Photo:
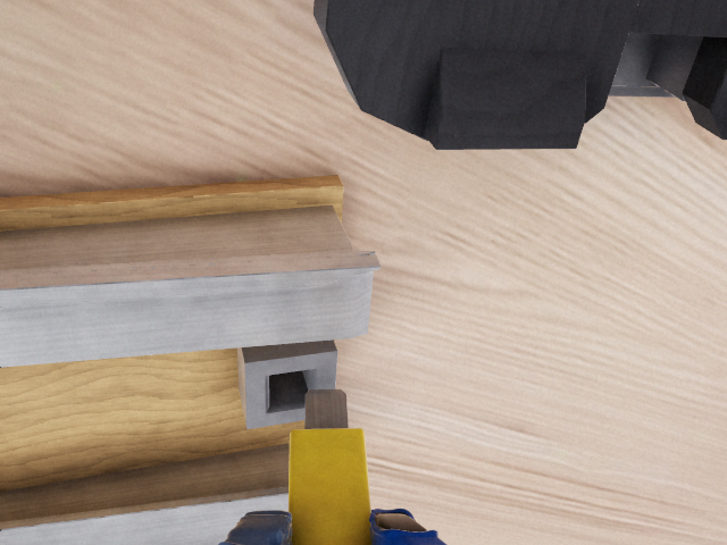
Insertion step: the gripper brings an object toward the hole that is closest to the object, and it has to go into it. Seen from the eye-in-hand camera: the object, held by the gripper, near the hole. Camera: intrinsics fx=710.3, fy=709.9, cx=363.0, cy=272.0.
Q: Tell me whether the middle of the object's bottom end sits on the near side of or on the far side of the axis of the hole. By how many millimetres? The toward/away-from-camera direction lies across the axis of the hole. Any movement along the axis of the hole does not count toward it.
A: near side, 1.3 mm
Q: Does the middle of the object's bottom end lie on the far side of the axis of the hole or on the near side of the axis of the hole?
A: near side
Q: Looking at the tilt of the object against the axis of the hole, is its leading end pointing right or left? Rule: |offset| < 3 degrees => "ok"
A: right
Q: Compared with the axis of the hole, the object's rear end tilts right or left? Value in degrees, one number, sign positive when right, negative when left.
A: -11.8
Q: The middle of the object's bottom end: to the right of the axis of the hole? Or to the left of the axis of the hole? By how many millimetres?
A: right, 8.7 mm
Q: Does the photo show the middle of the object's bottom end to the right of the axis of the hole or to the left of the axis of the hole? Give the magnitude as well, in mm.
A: right, 8.7 mm
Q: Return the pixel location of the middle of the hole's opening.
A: [291, 391]
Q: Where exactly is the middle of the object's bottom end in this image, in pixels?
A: [324, 400]
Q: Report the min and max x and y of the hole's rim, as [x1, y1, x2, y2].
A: [266, 369, 316, 412]
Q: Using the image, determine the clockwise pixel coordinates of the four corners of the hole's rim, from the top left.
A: [266, 376], [316, 369], [314, 405], [267, 412]
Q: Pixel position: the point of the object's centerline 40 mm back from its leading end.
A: [328, 517]
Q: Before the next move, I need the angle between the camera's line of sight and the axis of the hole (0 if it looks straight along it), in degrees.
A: 45.8 degrees
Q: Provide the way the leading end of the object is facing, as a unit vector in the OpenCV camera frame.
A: [-0.07, -0.59, 0.80]
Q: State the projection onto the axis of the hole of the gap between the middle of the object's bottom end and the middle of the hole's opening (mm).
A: 9.1 mm
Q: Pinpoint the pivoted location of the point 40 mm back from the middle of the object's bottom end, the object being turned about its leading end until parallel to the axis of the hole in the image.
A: [361, 512]
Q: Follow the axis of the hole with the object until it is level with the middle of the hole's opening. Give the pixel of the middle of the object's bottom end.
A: [318, 379]
